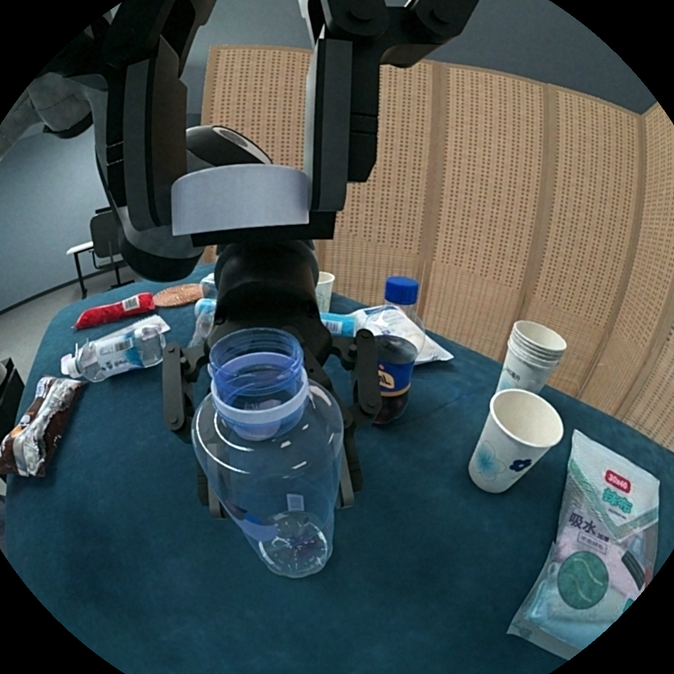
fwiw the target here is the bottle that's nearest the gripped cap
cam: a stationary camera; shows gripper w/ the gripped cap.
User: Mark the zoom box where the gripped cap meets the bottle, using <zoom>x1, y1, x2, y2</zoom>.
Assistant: <zoom>80, 110, 440, 470</zoom>
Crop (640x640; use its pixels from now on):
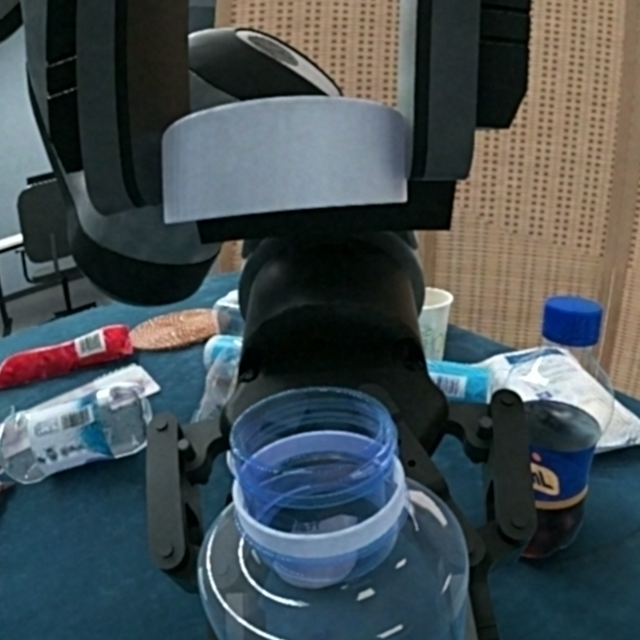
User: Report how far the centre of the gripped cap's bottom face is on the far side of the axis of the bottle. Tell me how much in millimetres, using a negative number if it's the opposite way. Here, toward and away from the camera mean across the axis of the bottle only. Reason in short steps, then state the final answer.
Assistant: Lower end at (285, 208), bottle at (309, 424)
Gap along the axis ≈ 35.7 mm
Pushed straight on, it lands at (306, 440)
Its miss has a component of 16.0 px towards the camera
Scale that way ≈ 3.25 px/mm
Offset = 16.0 / 3.25 = 4.9 mm
So: -4.9
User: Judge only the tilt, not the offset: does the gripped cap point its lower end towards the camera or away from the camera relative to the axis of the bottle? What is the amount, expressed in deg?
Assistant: towards, 5°
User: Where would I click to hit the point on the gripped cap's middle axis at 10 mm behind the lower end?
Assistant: (283, 133)
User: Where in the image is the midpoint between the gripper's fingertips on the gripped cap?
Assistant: (280, 130)
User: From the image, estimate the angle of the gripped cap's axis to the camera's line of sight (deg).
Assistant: 89°
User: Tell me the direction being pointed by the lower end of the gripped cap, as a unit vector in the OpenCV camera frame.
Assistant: [-0.01, 0.91, 0.41]
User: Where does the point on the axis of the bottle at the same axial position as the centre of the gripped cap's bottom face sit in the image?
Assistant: (292, 204)
